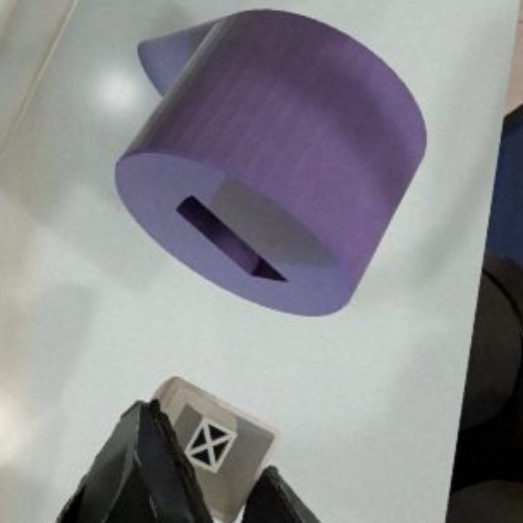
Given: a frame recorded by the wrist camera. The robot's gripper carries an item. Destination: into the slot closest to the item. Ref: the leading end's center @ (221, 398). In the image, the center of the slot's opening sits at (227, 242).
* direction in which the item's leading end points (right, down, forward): [0.48, -0.86, 0.14]
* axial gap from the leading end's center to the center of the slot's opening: 23 mm
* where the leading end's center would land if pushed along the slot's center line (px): (282, 287)
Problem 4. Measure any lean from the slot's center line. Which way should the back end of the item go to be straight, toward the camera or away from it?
Toward the camera, by 14°.
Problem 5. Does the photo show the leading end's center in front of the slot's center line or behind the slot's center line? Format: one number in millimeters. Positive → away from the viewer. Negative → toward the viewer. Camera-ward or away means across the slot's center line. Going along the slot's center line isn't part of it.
6
